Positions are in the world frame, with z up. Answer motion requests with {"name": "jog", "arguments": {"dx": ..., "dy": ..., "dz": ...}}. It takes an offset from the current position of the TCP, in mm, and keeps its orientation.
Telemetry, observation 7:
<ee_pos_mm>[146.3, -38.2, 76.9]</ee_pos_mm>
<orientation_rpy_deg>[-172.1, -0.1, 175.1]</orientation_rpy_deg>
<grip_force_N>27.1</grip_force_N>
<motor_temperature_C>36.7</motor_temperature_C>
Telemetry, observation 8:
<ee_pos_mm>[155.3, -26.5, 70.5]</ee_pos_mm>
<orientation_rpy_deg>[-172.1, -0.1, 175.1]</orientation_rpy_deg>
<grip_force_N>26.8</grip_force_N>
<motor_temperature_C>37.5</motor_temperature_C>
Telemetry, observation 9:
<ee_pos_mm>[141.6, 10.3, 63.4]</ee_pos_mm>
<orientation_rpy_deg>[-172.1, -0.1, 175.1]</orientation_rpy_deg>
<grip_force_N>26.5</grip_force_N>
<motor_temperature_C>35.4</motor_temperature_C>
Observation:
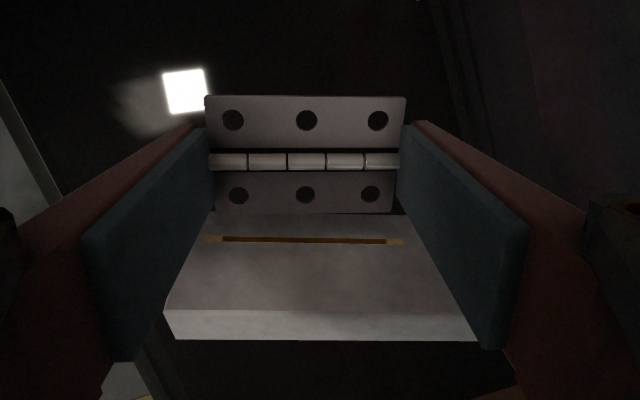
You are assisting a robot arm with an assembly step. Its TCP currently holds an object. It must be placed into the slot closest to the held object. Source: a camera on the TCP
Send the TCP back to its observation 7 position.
{"name": "jog", "arguments": {"dx": 4.7, "dy": -48.5, "dz": 13.5}}
